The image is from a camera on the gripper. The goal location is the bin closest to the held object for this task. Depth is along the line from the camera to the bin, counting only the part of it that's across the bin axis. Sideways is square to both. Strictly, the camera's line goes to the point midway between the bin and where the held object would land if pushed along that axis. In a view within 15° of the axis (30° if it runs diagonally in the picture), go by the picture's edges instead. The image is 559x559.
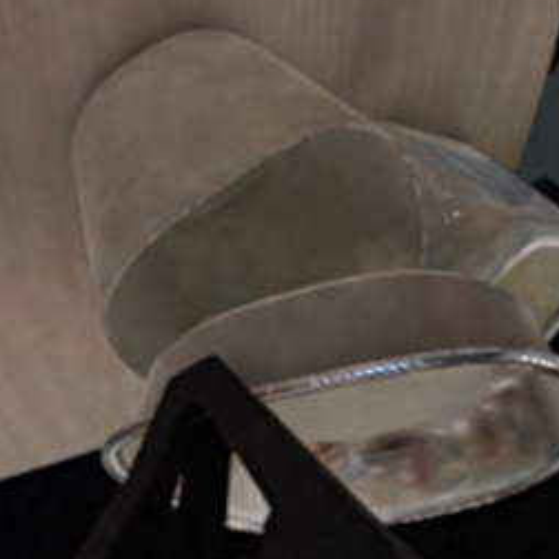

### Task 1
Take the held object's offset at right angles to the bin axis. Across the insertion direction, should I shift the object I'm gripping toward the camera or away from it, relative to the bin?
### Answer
I should shift it away from the camera.
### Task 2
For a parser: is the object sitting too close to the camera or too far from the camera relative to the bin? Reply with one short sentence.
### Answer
It is too close to the camera.
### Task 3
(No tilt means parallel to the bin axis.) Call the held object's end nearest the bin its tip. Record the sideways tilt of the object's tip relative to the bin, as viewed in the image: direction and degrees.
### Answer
Right, 25°
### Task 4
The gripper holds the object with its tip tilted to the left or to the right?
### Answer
The tip is tilted to the right.
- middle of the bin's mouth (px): (287, 291)
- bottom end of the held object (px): (355, 383)
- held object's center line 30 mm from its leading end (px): (363, 464)
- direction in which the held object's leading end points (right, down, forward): [-0.01, -0.76, 0.65]
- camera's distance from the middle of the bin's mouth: 24.5 cm
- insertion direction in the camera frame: [-0.42, -0.63, 0.66]
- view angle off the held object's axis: 64°
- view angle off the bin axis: 55°
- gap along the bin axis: 58 mm
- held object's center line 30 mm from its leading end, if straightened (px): (401, 450)
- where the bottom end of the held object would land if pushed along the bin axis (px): (280, 274)
